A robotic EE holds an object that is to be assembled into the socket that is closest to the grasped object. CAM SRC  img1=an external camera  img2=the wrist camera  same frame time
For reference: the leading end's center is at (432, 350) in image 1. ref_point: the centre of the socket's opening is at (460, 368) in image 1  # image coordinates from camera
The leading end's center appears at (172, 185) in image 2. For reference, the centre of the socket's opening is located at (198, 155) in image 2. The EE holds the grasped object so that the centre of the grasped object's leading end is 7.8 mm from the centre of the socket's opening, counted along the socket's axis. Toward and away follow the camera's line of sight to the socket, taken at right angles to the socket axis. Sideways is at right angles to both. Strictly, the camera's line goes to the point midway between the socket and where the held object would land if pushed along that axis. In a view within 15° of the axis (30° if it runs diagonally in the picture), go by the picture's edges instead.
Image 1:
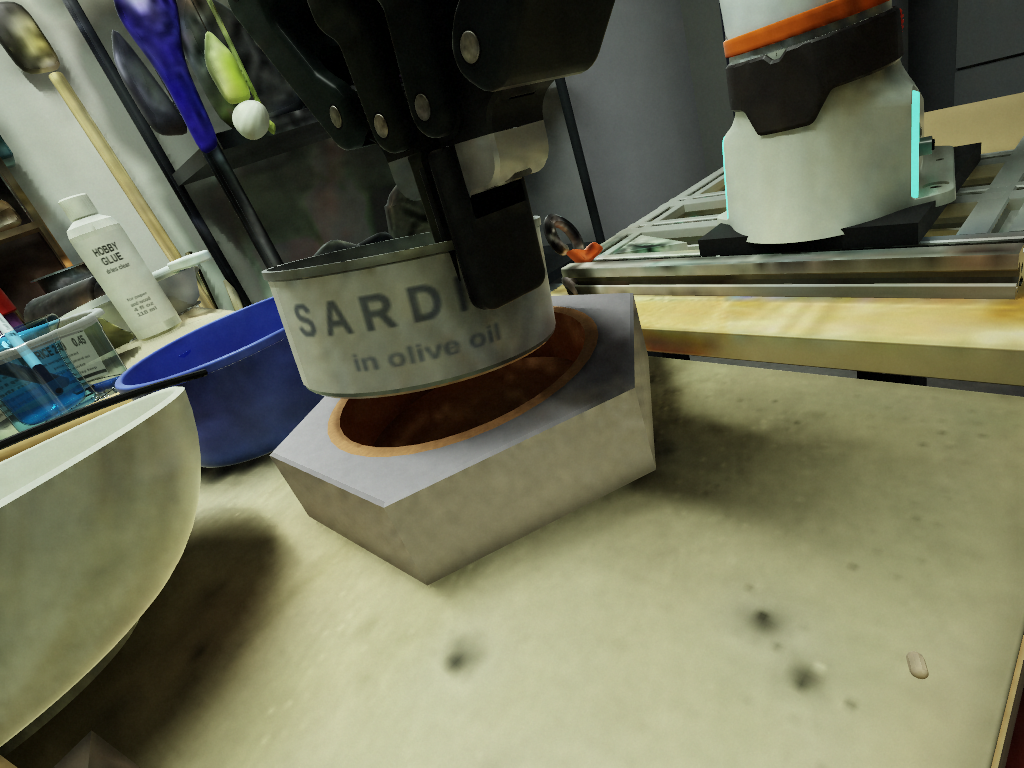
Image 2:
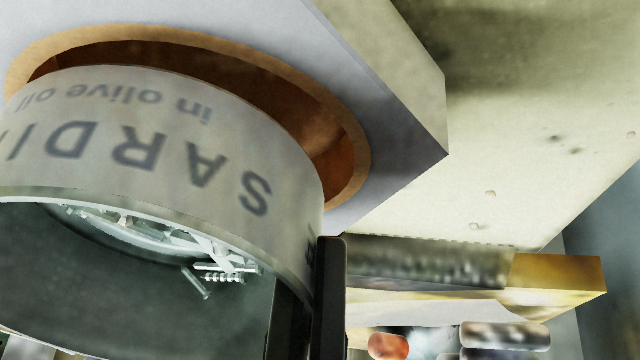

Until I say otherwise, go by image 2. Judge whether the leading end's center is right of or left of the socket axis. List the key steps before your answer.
Leading end at (172, 185), socket at (198, 155)
Gap along the axis ≈ 7.8 mm
Pushed straight in, it lands at (178, 160)
Its miss has a component of 18.6 px left
Scale that way ≈ 3.85 px/mm
Offset = 18.6 / 3.85 = 4.8 mm
Answer: left

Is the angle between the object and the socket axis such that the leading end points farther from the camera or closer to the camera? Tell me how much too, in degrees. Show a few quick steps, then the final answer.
If it were straight, the object would be seen about 65° from end-on
It's seen about 56° from end-on
Its rear end leans 65 - 56 = 9° closer to the camera, so its leading end points farther from the camera
Answer: farther, 9°

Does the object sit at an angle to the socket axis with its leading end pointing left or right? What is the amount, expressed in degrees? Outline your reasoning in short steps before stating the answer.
Leading end at (172, 185)
30 mm back along its center line: (136, 289)
If it were straight, that would be at (143, 298)
The difference has a component of 8.6 px left
At about 4.54 px/mm, that's 8.6 / 4.54 = 1.9 mm
Its rear end leans asin(1.9 / 30) = 4° that way, so its leading end points right
Answer: right, 4°

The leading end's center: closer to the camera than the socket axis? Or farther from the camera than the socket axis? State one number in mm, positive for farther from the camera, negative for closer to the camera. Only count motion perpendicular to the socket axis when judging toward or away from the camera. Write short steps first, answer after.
Image 2: leading end at (172, 185), socket at (198, 155)
Image 1: leading end at (432, 350), socket at (460, 368)
Let g be the gap along the axis, d the offset away from image 2's camera, and s the offset to the right in image 2
s ≈ -4.8 mm
In image 2 it looks 9.5 mm out along the axis: 0.88 g + 0.48 d + 0.01 s = 9.5
In image 1 it looks -6.1 mm across the axis (right is positive): -0.99 d + 0.14 s = -6.1
Solving: g = 7.9 mm, d = 5.5 mm
Answer: 5.5

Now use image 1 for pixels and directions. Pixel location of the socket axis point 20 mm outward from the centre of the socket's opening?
(437, 312)

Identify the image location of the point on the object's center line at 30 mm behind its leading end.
(410, 257)

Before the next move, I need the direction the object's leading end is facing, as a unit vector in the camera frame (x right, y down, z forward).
[0.18, 0.93, 0.33]

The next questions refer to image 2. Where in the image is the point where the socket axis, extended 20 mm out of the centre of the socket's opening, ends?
(182, 224)

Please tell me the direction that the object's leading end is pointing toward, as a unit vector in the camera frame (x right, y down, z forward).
[0.08, -0.78, 0.62]

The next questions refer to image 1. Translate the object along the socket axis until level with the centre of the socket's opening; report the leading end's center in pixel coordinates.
(441, 370)

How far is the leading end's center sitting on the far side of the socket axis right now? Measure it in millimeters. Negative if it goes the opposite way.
4.2

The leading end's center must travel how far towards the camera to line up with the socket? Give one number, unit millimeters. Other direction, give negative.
4.2

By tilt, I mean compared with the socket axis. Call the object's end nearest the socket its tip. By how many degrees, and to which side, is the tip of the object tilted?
9° to the left

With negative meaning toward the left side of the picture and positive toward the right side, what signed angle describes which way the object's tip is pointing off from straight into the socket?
-9°
